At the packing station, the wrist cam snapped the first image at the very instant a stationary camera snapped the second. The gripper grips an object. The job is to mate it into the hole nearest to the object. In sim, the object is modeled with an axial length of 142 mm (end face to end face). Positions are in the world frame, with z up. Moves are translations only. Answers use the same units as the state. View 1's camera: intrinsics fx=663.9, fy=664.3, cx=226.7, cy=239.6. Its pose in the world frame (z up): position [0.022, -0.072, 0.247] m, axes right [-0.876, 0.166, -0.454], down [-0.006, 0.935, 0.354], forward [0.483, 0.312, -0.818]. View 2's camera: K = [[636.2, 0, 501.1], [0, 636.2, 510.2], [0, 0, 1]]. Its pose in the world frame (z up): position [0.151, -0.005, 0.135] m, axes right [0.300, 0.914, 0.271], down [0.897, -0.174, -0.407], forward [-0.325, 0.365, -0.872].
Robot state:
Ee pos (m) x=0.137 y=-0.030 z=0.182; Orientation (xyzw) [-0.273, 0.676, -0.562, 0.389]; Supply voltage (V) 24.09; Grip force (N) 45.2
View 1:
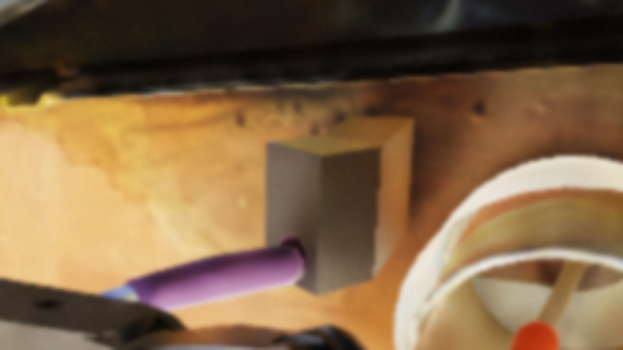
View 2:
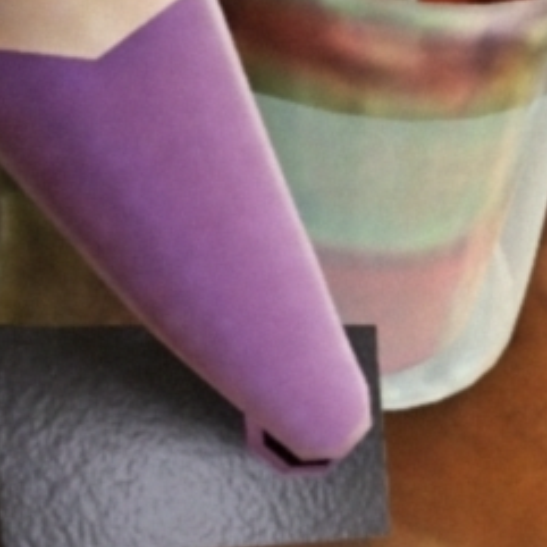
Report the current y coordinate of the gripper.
-0.030 m

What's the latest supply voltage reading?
24.09 V
